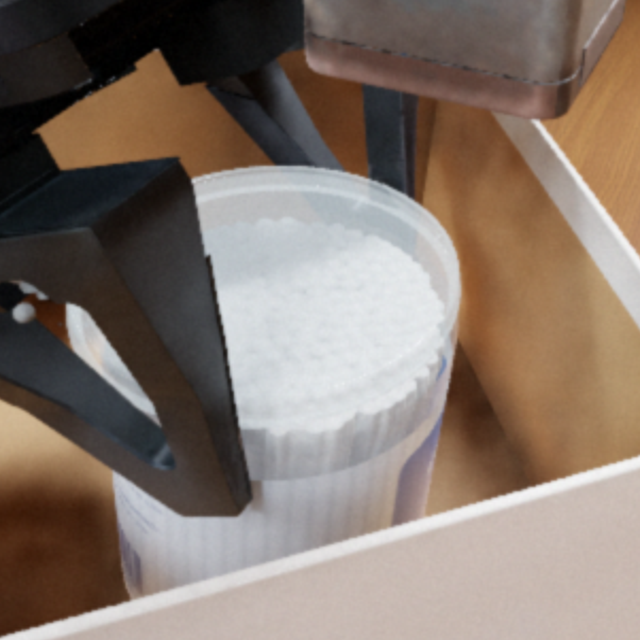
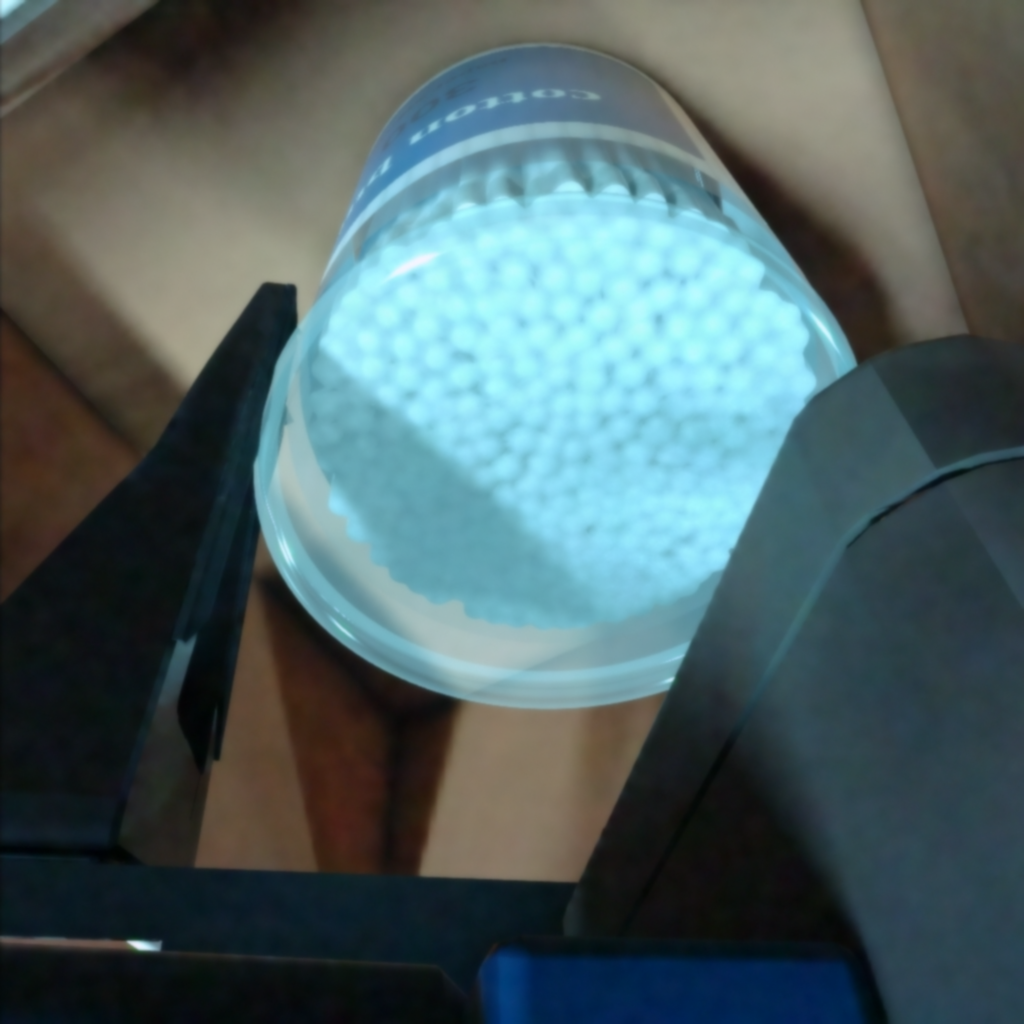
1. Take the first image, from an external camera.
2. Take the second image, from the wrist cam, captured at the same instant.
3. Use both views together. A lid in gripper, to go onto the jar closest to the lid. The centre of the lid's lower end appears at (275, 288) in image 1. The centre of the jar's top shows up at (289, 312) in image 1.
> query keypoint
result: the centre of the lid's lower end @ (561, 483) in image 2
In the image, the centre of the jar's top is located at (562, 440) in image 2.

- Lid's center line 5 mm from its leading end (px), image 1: (274, 271)
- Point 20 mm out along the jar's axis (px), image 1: (292, 242)
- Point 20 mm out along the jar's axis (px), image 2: (573, 525)
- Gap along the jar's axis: 6 mm
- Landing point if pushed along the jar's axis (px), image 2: (558, 461)
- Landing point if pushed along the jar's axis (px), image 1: (274, 307)
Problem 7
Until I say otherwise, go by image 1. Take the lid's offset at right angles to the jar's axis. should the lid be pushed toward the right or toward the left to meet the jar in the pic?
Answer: toward the right
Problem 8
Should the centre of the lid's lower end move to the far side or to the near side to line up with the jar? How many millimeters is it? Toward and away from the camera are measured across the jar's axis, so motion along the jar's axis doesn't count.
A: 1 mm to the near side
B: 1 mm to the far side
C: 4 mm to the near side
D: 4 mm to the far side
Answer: A
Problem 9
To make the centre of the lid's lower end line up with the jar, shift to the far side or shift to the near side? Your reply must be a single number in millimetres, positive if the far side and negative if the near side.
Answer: -1
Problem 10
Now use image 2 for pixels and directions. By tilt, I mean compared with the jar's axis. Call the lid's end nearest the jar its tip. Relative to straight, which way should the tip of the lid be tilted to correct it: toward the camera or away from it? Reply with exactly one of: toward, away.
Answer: away
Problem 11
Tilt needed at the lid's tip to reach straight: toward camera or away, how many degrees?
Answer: Away, 4.1°
